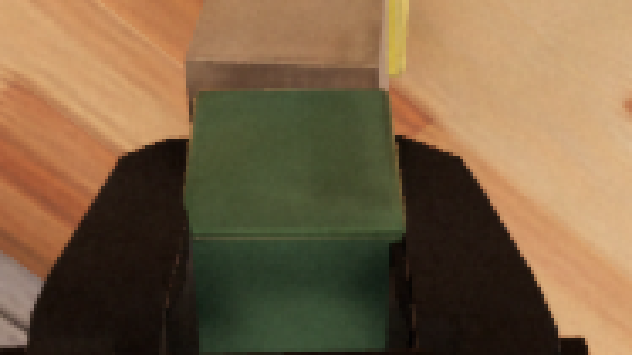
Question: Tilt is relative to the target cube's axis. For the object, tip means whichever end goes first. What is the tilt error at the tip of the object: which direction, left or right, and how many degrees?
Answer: Left, 7°
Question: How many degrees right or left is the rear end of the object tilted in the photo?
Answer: 7° right.
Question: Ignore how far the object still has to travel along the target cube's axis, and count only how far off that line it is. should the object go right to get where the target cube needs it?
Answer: no
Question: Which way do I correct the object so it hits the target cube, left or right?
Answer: left
